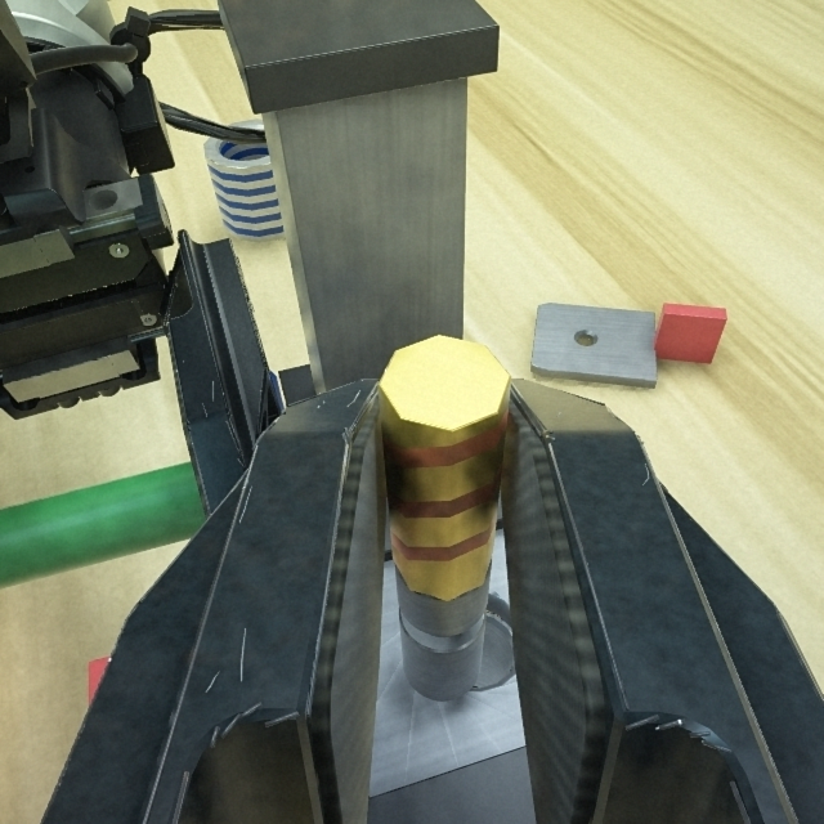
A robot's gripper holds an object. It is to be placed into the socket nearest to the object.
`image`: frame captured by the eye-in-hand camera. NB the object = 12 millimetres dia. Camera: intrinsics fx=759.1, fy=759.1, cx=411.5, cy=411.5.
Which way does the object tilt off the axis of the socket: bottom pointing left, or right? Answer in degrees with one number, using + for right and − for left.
-1
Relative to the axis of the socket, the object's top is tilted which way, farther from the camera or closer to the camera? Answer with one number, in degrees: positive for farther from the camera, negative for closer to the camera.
0
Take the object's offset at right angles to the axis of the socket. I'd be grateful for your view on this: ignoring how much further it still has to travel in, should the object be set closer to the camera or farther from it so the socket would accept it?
farther
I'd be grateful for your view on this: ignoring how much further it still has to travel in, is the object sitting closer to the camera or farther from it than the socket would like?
closer
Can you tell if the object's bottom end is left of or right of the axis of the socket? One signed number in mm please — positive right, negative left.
-4.9
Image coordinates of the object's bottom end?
x=441, y=669
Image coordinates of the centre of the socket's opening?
x=473, y=639
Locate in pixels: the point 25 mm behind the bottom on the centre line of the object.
x=442, y=593
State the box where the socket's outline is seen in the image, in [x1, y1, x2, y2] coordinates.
[423, 594, 523, 688]
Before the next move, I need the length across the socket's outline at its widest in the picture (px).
101
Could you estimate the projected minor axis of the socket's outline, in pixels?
93
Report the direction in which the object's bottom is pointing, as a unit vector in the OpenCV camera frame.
[0.03, 0.66, 0.75]
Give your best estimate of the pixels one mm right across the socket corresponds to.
6.1
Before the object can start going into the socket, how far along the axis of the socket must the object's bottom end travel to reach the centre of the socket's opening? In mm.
1.7 mm
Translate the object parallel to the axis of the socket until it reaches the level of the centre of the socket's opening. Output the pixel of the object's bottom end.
x=441, y=674
